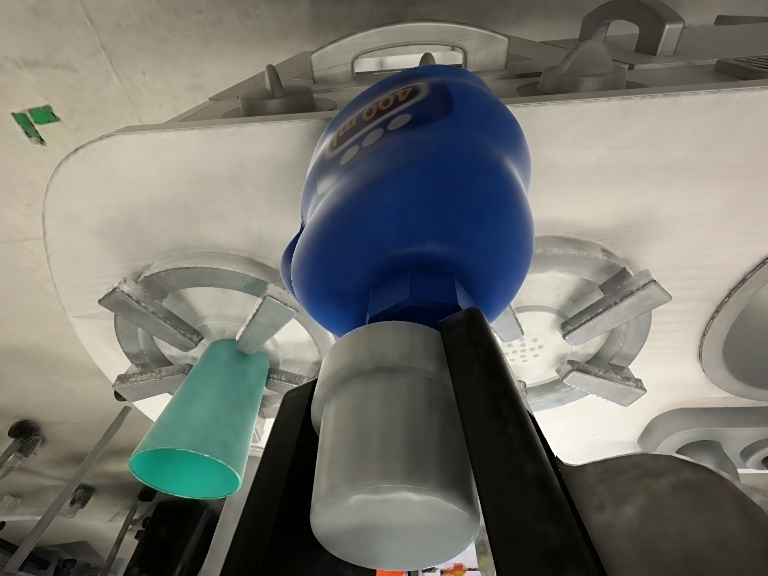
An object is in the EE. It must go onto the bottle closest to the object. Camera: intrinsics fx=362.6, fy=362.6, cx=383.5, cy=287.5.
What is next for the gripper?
Swing the object's tail end 7° farther from the camera, pivoting on its leading end. Shift the object 4.5 mm right and 4.8 mm closer to the camera. Then guide it straight on.
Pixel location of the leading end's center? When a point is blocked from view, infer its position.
(395, 379)
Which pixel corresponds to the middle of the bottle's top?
(420, 342)
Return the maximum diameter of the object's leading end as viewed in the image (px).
150 px
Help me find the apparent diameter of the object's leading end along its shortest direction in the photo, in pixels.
109 px
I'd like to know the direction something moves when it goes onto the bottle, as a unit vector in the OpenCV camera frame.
[0.02, -0.61, 0.79]
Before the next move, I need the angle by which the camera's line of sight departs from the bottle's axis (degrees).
46°
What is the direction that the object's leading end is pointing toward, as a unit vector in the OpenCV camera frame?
[0.04, -0.51, 0.86]
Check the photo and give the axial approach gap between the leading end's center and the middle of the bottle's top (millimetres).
3.9 mm
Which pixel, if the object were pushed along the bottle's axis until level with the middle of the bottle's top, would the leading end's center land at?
(395, 362)
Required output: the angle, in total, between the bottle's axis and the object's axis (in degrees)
7°
